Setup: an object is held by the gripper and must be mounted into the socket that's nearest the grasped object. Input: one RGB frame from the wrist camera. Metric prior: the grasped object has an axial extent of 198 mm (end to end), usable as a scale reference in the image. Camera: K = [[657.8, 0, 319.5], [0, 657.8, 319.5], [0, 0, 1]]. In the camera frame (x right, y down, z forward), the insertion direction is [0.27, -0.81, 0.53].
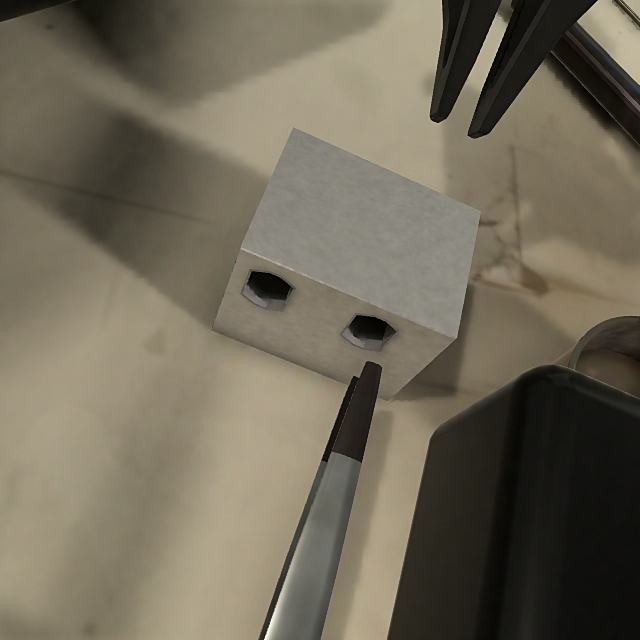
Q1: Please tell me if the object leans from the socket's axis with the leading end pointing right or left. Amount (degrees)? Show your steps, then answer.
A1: Leading end at (366, 372)
50 mm back along its center line: (321, 530)
If it were straight, that would be at (325, 528)
The difference has a component of 3.1 px left
At about 3.67 px/mm, that's 3.1 / 3.67 = 0.8 mm
Its rear end leans asin(0.8 / 50) = 1° that way, so its leading end points right
So: 1° right
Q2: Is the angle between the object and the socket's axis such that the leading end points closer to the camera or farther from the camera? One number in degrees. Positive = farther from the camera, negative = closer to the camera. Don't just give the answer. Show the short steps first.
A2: Leading end at (366, 372)
50 mm back along its center line: (321, 530)
If it were straight, that would be at (325, 528)
The difference has a component of 2.9 px farther from the camera
At about 0.99 px/mm, that's 2.9 / 0.99 = 2.9 mm
Its rear end leans asin(2.9 / 50) = 3° that way, so its leading end points closer to the camera
So: -3
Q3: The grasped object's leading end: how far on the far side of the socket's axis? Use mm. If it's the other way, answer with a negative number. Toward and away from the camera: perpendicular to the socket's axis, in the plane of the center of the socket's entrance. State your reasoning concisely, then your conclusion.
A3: Leading end at (366, 372), socket at (368, 333)
Gap along the axis ≈ 13.9 mm
Pushed straight in, it lands at (376, 335)
Its miss has a component of 0.3 px farther from the camera
Scale that way ≈ 1.64 px/mm
Offset = 0.3 / 1.64 = 0.2 mm
So: 0.2
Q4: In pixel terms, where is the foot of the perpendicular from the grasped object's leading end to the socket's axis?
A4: (358, 369)
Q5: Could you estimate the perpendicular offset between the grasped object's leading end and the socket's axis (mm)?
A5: 2.7
